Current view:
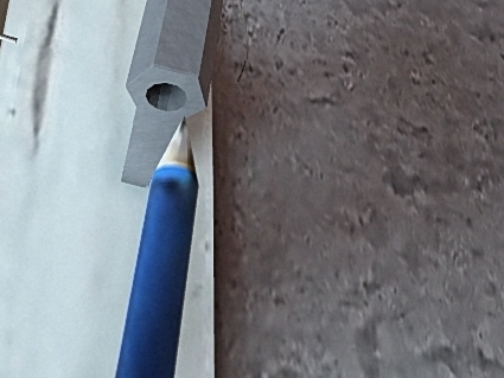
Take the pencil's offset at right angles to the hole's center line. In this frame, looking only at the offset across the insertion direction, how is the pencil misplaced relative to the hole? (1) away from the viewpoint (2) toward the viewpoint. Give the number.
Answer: 1
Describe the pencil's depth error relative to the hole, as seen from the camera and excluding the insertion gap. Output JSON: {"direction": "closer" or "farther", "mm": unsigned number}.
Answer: {"direction": "farther", "mm": 2.6}
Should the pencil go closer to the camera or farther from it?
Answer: Closer
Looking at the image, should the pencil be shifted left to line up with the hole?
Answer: Yes
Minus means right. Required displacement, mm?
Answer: 4.2 mm
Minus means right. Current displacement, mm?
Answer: -4.2 mm
